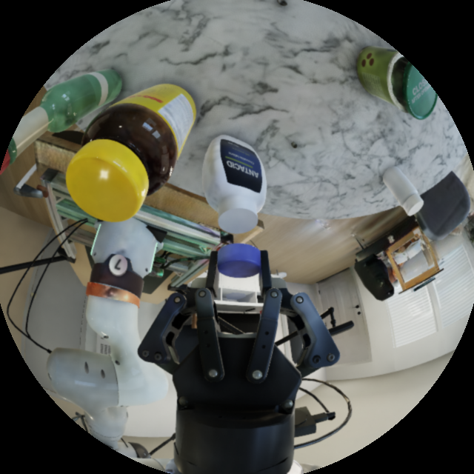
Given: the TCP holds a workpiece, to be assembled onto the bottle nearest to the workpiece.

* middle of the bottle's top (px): (238, 222)
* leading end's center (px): (239, 254)
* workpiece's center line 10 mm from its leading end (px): (239, 264)
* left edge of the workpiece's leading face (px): (217, 255)
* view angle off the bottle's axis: 52 deg
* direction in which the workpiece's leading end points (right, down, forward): [0.02, -0.82, 0.57]
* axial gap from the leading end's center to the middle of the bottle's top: 21.9 mm
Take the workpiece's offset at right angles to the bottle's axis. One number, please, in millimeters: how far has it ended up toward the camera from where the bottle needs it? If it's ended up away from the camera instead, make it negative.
-19.5 mm
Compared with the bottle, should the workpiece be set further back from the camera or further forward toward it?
Further forward
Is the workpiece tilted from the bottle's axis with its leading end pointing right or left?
right
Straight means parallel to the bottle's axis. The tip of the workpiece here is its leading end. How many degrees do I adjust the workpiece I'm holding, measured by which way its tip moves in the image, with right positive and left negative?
-5°
